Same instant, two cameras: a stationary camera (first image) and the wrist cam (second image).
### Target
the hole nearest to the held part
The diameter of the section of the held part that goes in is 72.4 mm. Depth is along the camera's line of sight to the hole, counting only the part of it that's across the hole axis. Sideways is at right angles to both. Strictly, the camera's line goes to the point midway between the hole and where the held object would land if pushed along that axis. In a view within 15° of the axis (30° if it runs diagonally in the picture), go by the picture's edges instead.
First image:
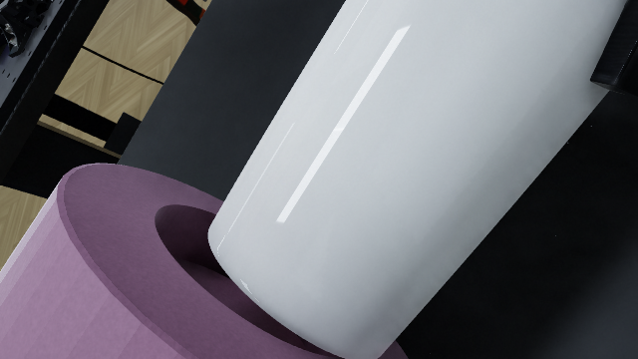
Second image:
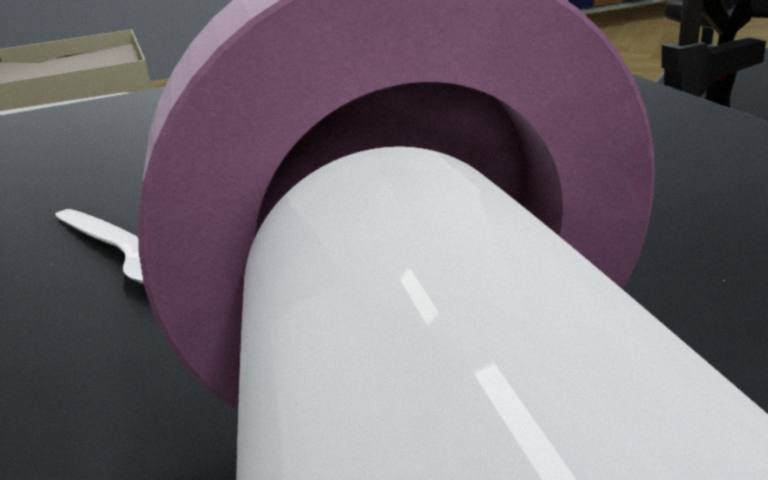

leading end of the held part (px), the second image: [385, 277]
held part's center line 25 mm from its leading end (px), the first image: [338, 226]
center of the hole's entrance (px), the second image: [415, 240]

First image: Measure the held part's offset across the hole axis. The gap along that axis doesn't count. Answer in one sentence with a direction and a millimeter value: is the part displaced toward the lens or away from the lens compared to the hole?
It is displaced 1.0 mm away from the lens.

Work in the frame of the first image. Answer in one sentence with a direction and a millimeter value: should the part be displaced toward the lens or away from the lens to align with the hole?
It should be displaced 1.0 mm toward the lens.

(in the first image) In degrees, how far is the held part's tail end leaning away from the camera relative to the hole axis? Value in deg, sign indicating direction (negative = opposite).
0
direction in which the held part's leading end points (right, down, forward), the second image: [-0.22, -0.45, 0.86]
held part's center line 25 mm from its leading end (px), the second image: [412, 334]
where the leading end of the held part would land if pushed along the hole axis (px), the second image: [384, 274]
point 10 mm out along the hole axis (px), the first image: [280, 246]

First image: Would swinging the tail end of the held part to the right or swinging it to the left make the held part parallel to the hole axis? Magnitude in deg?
left, 1°
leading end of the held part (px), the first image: [294, 287]
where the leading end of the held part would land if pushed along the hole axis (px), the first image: [291, 290]
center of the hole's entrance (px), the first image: [263, 271]

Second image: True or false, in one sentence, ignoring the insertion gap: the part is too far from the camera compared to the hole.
True, it is too far from the camera.

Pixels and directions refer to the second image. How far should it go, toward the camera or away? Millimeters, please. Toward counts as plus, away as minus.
+4.2 mm

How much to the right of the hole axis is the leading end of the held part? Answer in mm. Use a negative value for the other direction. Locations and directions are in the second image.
-10.8
